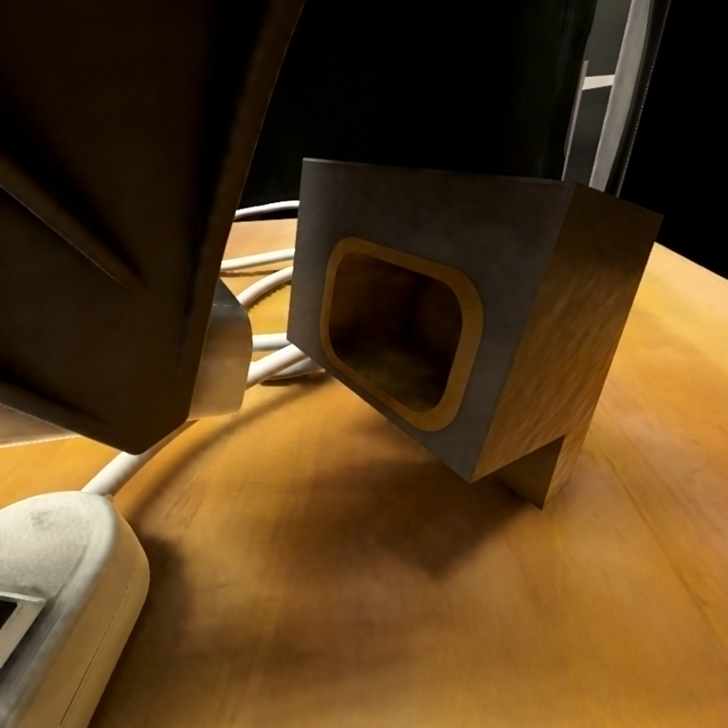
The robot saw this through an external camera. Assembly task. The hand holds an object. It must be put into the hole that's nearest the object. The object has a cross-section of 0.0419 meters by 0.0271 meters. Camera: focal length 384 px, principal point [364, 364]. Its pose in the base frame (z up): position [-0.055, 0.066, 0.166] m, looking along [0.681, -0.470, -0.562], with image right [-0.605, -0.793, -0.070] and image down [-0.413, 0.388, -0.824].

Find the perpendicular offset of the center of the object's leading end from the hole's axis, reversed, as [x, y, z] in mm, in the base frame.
[-23.9, -2.4, 7.8]
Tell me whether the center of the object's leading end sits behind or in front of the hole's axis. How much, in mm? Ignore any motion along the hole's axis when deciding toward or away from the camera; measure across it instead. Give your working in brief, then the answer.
Leading end at [216, 333], hole at [382, 327]
Gap along the axis ≈ 32.6 mm
Pushed straight in, it lands at [326, 325]
Its miss has a component of 54.8 px away from the viewer
Scale that way ≈ 2.18 px/mm
Offset = 54.8 / 2.18 = 25.1 mm
=> behind, 25.1 mm
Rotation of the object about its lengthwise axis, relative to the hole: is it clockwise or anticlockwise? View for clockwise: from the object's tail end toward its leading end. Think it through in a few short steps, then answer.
Across its leading end, its midline runs from [210, 378] to [224, 282]
Matched to the hole, that would run from [212, 381] to [221, 279]
So it's rolled about 8° clockwise
=> clockwise
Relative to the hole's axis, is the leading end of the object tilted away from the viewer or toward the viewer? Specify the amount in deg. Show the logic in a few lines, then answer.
If it were straight, the object would be seen about 72° from end-on
It's seen about 71° from end-on
Its tail end leans 72 - 71 = 1° toward the viewer, so its leading end points away from the viewer
=> away, 1°
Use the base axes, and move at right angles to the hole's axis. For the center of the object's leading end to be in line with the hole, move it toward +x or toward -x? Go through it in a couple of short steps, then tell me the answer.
Move toward the bottom of the picture ≈ 1.7 mm, along [-0.39, 0.28, -0.88]
Move away from the viewer ≈ -25.2 mm, along [0.92, 0.12, -0.37]
x: 1.7 × -0.39 + -25.2 × 0.92 = -23.8 mm
=> -x
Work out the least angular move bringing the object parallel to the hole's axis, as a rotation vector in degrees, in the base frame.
[-4, 0, 1]
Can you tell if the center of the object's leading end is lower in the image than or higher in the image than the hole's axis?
higher
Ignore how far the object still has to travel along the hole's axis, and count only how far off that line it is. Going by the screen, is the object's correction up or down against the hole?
The correction is down on the screen.
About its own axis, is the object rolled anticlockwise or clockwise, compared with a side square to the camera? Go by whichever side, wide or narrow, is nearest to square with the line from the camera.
clockwise
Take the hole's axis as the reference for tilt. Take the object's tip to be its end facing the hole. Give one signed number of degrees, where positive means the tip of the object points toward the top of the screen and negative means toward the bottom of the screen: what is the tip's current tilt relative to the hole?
-4
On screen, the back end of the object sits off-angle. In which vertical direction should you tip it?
Down
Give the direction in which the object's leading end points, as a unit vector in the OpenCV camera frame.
[0.77, -0.06, 0.63]
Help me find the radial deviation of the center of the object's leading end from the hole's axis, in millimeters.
25.2 mm
